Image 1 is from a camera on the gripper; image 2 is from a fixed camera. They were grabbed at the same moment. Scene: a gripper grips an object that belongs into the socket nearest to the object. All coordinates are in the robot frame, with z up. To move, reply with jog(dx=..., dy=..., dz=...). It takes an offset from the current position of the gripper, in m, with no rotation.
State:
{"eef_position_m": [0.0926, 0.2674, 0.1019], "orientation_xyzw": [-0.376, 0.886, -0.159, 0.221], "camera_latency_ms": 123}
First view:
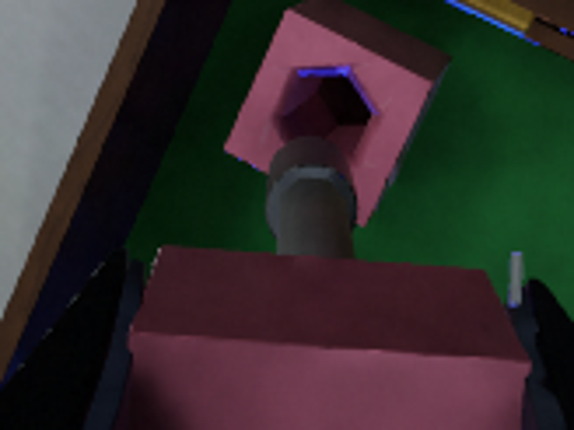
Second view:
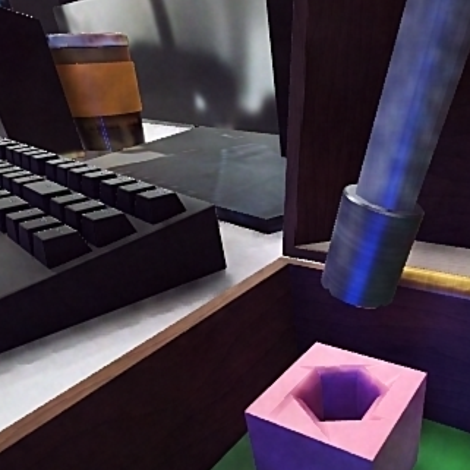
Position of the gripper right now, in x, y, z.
[0.0926, 0.2674, 0.1019]
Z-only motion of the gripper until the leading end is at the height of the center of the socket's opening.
jog(dx=0.0000, dy=0.0000, dz=-0.0227)
